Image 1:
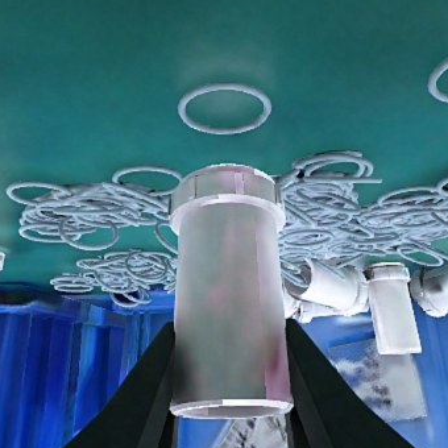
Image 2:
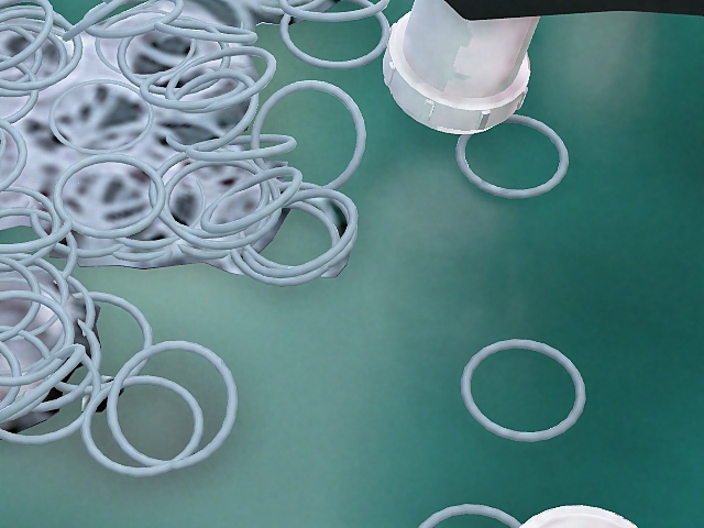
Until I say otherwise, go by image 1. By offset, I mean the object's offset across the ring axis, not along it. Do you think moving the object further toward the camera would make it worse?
No
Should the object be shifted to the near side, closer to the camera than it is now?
Yes
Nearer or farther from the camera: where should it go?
nearer
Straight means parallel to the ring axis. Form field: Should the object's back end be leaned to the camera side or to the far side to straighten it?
The back end should be leaned 9° to the far side.
